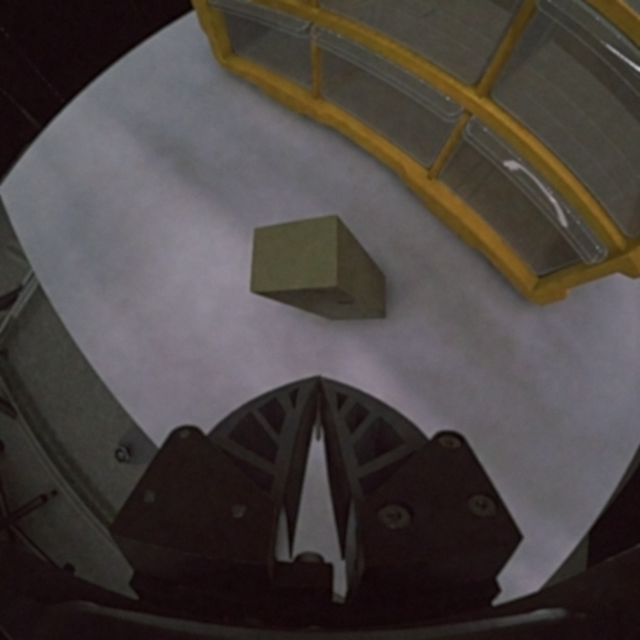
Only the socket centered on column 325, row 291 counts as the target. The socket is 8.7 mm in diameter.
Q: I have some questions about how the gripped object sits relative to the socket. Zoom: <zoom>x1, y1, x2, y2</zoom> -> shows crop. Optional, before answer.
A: <zoom>250, 230, 500, 480</zoom>
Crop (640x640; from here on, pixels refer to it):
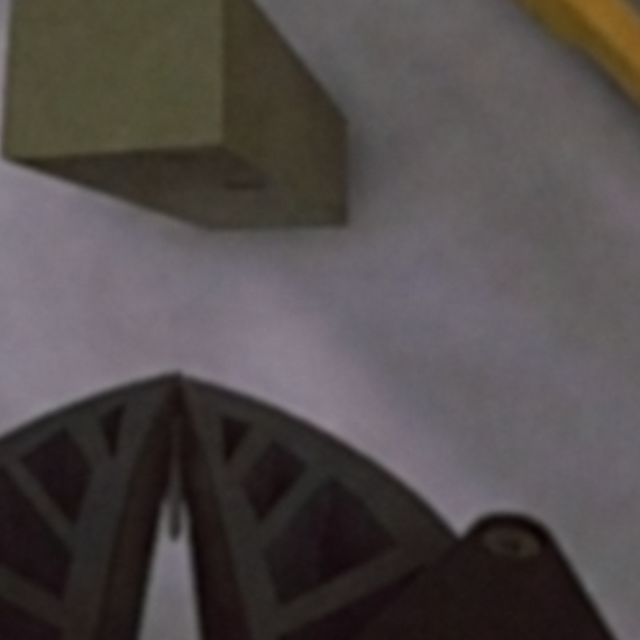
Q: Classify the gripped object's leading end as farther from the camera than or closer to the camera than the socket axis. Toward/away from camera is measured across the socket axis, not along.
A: closer
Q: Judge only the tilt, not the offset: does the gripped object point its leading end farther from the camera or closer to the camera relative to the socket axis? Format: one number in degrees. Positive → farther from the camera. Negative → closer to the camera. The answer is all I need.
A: +0.2
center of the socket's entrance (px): (193, 158)
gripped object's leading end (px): (177, 379)
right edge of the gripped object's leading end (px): (197, 379)
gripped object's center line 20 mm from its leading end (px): (174, 511)
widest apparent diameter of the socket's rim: 53 px
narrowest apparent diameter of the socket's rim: 11 px
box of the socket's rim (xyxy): [167, 152, 219, 163]
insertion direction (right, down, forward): [0.02, -0.99, 0.12]
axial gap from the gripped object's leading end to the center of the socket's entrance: 35.5 mm
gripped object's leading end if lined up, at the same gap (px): (189, 375)
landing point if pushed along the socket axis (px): (181, 142)
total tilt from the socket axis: 0.2 deg
